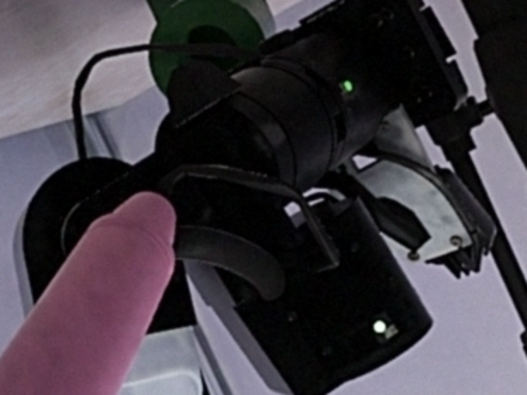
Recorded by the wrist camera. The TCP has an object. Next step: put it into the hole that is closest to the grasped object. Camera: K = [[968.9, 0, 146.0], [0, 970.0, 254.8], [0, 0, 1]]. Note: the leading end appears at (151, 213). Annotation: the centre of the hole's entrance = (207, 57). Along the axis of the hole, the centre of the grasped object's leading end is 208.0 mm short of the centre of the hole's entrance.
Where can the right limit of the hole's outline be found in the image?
(238, 58)
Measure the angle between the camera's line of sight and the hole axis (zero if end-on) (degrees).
14.0°
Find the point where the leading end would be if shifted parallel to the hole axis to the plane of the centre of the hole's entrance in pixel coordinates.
(228, 76)
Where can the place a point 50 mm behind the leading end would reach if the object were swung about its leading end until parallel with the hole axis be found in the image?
(117, 273)
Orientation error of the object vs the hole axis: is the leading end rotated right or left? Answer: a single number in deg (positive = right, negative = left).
4.0
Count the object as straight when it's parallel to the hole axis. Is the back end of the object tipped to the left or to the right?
left
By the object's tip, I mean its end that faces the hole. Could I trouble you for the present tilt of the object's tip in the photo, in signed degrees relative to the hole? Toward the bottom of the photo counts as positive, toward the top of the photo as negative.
-8.9°
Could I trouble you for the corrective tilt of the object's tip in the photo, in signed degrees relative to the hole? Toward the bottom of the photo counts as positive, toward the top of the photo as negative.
+8.9°
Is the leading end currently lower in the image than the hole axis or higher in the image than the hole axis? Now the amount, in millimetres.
lower, 9 mm
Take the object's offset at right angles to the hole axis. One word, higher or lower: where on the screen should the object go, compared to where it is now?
higher
